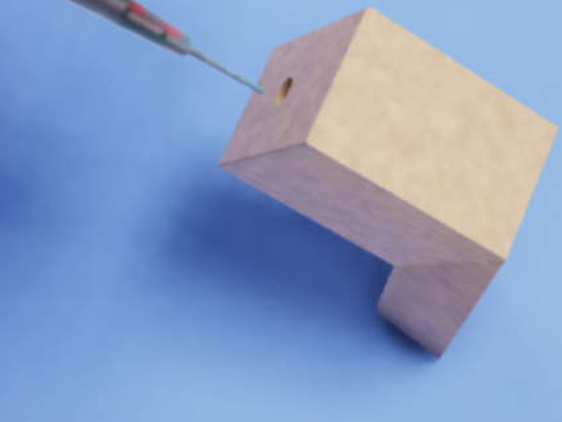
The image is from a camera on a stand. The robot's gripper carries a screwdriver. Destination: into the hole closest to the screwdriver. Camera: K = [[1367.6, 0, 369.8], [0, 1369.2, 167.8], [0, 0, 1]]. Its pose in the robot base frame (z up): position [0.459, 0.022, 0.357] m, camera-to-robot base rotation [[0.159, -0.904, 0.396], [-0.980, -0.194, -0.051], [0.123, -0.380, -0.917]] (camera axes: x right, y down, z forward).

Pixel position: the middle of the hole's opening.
(283, 91)

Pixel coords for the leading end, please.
(262, 91)

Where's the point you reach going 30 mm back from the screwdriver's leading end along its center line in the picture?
(140, 22)

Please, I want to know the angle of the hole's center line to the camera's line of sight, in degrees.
74 degrees

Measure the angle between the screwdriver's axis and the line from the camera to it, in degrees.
74 degrees

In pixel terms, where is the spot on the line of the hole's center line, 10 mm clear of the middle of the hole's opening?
(243, 67)

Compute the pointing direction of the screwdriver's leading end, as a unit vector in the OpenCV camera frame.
[0.81, 0.46, 0.36]

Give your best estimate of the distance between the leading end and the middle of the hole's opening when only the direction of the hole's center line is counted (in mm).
2.1 mm

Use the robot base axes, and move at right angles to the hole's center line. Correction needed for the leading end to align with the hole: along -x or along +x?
-x

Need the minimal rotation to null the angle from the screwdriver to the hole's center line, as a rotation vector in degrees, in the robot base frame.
[1, 0, -1]

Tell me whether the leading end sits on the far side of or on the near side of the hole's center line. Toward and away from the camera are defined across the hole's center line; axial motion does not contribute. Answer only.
Far side

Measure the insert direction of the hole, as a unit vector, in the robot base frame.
[-0.16, -0.90, -0.41]

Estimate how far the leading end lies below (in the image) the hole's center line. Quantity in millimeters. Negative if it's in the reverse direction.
+2.3

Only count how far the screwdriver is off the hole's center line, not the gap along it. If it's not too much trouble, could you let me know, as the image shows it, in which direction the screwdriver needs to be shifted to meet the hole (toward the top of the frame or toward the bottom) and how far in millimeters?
Toward the top of the frame, 2.3 mm

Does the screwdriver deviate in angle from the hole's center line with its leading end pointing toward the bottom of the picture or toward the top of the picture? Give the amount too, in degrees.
Up, 1 degree

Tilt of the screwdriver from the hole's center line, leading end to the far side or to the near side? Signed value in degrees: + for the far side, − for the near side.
0

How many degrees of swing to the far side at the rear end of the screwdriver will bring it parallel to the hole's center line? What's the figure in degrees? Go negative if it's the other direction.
0

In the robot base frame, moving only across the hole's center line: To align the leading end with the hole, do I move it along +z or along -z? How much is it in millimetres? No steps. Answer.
+z, 6.4 mm
